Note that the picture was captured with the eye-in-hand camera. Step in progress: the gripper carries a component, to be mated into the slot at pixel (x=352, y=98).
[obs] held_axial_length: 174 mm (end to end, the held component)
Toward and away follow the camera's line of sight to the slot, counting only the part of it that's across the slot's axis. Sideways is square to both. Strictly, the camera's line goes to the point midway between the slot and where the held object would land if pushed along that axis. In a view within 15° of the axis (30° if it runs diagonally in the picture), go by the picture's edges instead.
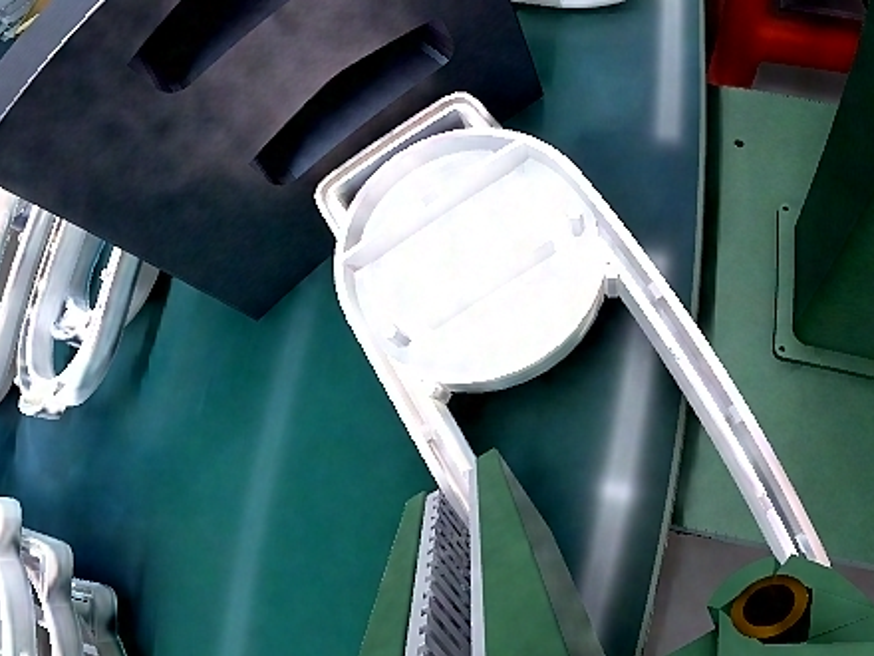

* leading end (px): (391, 145)
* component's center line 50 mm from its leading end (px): (490, 285)
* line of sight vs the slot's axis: 38°
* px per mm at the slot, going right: 4.0

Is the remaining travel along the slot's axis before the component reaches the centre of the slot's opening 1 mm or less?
no
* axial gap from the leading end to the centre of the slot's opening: 7 mm
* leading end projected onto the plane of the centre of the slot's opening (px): (379, 132)

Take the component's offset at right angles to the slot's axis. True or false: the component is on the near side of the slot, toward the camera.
False

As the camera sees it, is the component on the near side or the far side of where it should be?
the far side

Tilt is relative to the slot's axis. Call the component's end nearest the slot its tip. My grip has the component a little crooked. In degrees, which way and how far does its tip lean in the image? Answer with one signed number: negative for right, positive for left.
-6°

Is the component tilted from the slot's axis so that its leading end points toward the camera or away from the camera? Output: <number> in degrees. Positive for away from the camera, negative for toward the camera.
-5

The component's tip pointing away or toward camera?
toward
